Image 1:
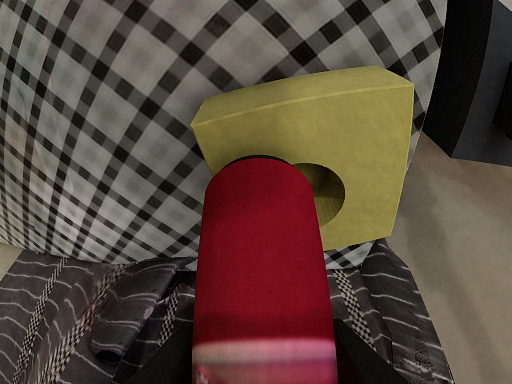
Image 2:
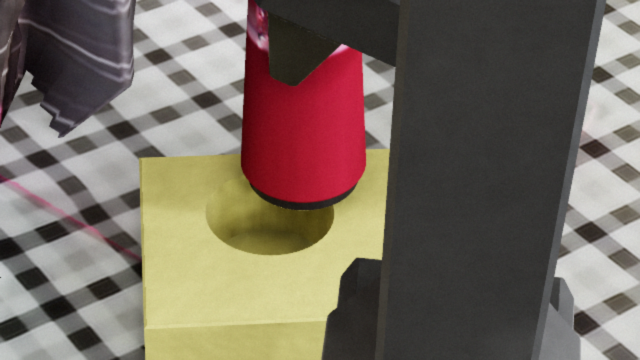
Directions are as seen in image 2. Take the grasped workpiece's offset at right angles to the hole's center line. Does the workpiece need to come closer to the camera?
Yes.
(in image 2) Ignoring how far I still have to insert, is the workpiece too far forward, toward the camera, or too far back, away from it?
It's too far back.
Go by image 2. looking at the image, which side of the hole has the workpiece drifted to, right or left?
right
